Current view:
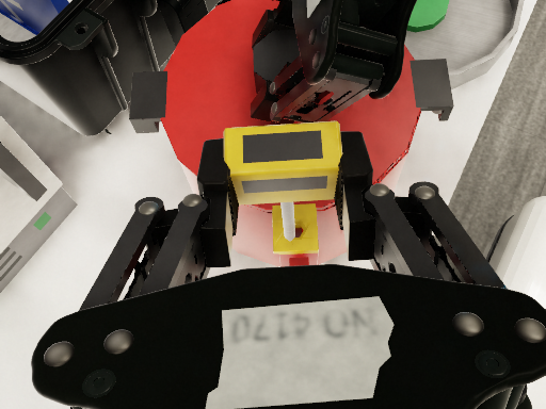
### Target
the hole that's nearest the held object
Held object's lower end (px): (290, 239)
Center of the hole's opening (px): (295, 229)
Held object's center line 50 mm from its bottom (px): (285, 183)
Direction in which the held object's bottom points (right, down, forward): [0.05, 0.37, 0.93]
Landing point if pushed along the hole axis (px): (291, 253)
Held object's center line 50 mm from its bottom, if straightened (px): (286, 183)
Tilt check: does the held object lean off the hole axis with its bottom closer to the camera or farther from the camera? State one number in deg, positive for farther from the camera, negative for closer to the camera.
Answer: 0.1
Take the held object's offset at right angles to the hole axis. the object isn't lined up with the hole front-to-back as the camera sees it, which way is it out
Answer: forward, toward the camera
